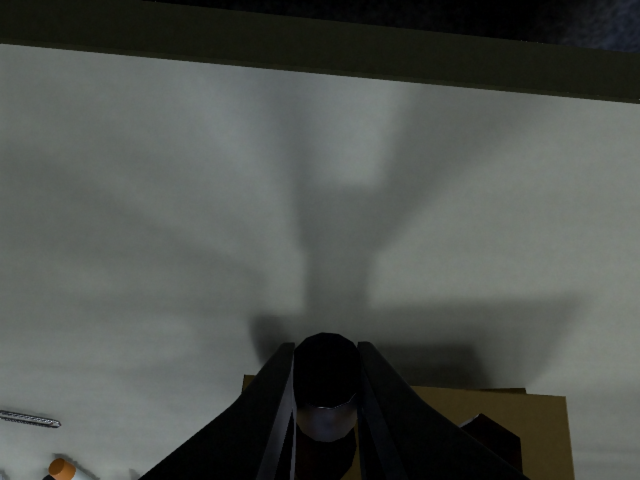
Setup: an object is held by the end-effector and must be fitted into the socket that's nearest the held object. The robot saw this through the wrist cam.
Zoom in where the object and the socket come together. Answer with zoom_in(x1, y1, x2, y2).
zoom_in(190, 230, 440, 480)
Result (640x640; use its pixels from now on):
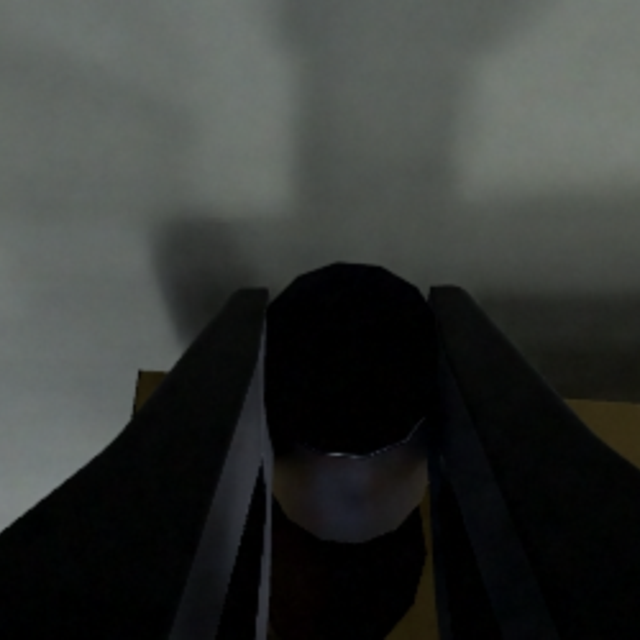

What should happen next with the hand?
Swing the object's rear end 6.5° to the left, pivoting on its leading end. Shift the object 3 mm to the left and 9 mm toward the bottom of the picture. Then slide it straight in.
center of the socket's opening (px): (320, 545)
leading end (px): (348, 454)
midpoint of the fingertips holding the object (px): (348, 342)
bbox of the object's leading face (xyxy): [264, 369, 432, 544]
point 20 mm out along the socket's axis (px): (293, 527)
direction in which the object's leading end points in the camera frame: [0.01, 0.47, 0.88]

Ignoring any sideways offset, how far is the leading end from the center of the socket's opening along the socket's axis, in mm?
Unclear from nearly end-on: probably 0 to 14 mm. A side view would settle it.
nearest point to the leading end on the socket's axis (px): (317, 543)
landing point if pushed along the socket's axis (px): (350, 457)
